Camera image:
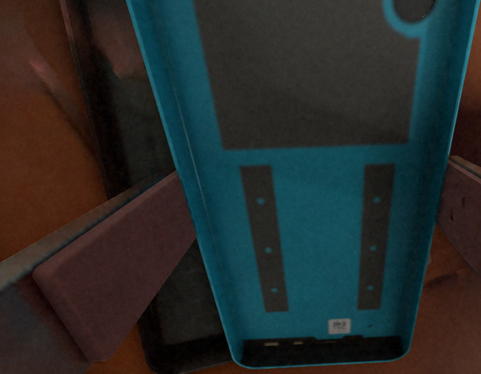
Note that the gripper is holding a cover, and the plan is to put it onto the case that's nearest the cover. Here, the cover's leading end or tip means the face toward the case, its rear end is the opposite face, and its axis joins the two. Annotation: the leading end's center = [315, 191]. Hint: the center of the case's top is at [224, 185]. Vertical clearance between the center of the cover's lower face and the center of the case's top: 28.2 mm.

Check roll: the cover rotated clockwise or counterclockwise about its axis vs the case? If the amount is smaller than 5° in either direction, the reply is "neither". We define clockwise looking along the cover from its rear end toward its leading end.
neither
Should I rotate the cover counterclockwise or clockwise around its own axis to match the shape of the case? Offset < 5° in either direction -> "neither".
neither
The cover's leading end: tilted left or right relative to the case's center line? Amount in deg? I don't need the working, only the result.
13° right
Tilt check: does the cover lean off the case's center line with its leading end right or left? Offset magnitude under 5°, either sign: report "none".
Right
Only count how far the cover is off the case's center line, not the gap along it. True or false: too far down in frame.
False
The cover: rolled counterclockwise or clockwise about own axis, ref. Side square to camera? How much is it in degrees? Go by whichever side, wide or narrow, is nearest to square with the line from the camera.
1° counterclockwise
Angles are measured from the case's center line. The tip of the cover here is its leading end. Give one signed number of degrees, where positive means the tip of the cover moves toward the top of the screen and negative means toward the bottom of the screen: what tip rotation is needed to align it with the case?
-14
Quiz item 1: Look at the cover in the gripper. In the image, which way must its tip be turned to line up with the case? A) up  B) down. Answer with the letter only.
B
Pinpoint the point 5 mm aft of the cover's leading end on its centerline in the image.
[315, 198]
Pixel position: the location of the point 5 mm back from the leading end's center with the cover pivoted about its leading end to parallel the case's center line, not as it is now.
[319, 194]
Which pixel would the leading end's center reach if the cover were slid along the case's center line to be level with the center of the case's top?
[300, 178]
